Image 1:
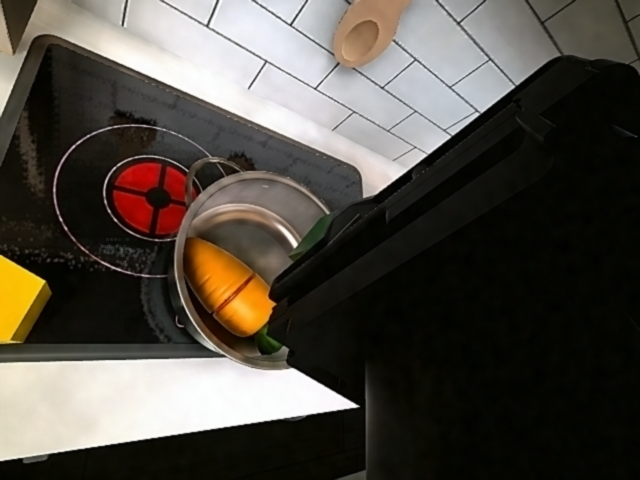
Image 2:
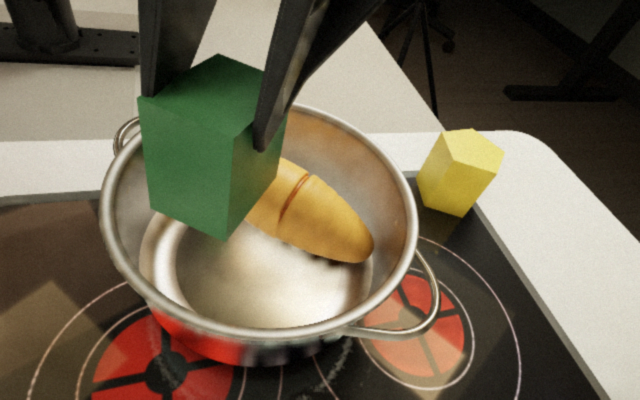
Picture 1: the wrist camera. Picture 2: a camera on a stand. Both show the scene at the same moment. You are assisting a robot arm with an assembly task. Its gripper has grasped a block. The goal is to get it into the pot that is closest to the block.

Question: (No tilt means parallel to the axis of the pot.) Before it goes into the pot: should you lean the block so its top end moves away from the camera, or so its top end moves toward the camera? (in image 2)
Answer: toward
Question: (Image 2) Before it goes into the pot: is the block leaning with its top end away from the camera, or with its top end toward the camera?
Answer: away
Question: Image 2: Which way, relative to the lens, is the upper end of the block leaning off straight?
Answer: Away from the lens
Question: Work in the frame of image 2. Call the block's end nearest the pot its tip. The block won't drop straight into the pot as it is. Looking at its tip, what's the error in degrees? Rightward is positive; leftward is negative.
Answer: -2°
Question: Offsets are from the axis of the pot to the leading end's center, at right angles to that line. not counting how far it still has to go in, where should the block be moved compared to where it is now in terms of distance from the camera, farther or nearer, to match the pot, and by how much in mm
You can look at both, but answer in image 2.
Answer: farther, 13.1 mm
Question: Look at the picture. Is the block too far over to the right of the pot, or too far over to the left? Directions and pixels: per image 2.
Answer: left
